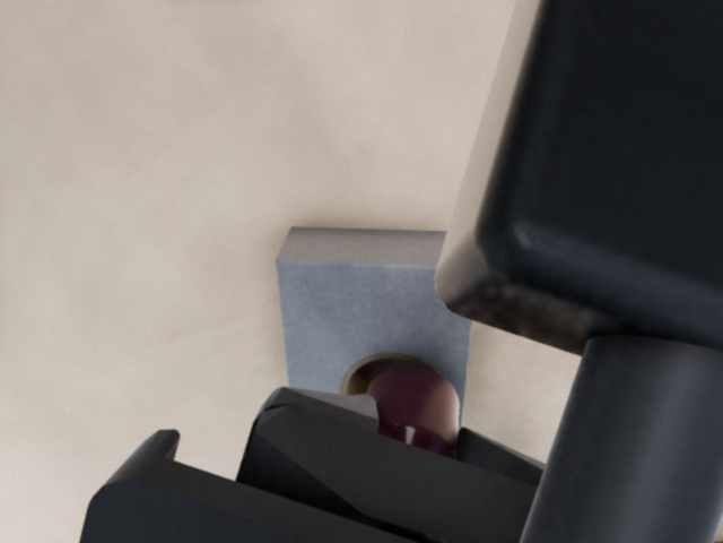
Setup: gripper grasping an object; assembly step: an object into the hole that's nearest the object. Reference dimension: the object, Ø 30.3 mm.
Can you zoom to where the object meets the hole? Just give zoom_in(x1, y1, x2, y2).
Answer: zoom_in(320, 300, 560, 540)
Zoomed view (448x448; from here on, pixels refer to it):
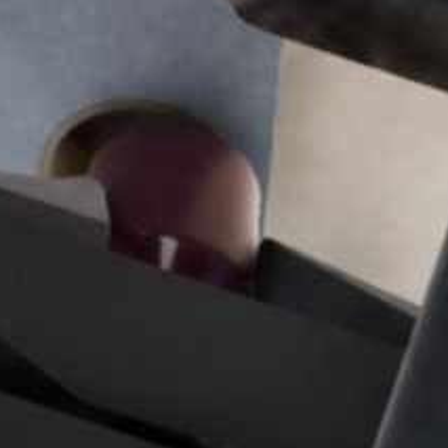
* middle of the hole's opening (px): [136, 178]
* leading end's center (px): [172, 191]
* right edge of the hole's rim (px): [223, 184]
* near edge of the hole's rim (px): [138, 109]
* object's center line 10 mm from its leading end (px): [167, 231]
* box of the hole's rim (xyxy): [49, 109, 223, 241]
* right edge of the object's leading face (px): [259, 201]
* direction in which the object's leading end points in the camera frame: [0.16, -0.47, 0.87]
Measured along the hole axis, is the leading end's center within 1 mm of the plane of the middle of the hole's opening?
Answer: no
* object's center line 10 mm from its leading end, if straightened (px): [170, 232]
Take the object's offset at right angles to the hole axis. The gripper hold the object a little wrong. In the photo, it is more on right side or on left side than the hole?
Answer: Right side
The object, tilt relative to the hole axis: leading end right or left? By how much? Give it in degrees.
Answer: 4 degrees right
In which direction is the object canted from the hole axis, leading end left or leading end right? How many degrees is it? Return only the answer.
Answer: 4 degrees right
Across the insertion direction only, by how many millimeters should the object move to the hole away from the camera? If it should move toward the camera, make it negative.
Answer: +3 mm
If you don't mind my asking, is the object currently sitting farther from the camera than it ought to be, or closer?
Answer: closer
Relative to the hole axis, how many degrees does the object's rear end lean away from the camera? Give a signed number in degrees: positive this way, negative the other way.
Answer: -2
